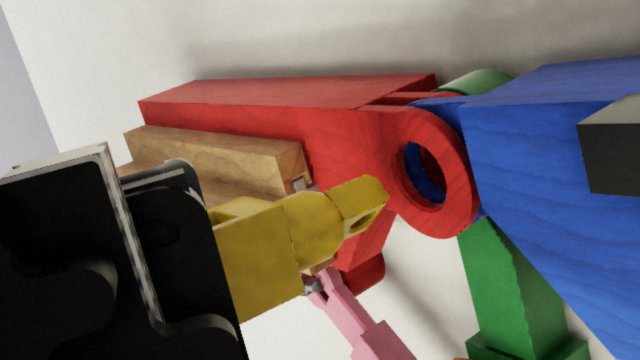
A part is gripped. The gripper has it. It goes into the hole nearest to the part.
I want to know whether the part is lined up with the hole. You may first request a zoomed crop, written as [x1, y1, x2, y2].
[130, 10, 460, 340]
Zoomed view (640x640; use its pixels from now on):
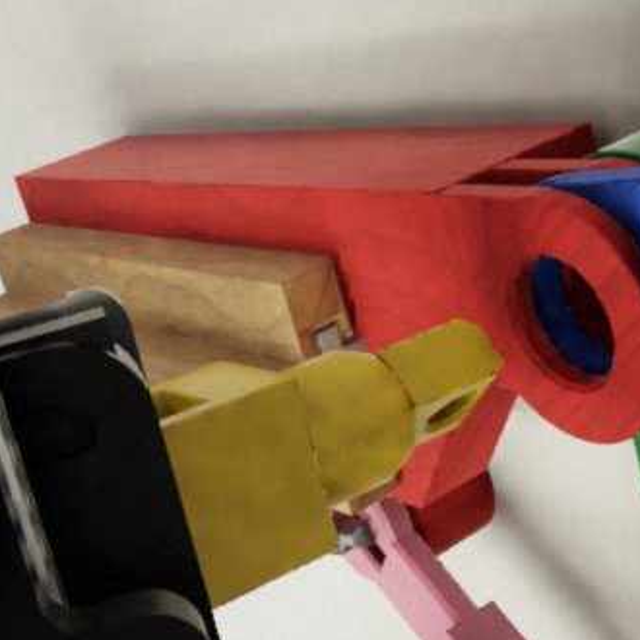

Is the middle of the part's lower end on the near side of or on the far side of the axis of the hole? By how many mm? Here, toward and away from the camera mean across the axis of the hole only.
Far side, 7.2 mm

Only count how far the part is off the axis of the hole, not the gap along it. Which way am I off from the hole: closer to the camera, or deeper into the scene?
Deeper into the scene.

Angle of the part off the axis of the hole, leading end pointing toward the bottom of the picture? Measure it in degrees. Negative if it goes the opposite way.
+4

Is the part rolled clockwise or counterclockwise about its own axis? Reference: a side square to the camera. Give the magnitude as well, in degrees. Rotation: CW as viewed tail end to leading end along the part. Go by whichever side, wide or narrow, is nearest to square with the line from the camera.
Counterclockwise, 19°
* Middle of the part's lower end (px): (476, 365)
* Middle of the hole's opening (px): (558, 323)
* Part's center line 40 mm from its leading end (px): (217, 477)
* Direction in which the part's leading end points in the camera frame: [0.81, -0.32, 0.49]
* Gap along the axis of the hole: 9.8 mm
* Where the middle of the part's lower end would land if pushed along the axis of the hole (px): (529, 337)
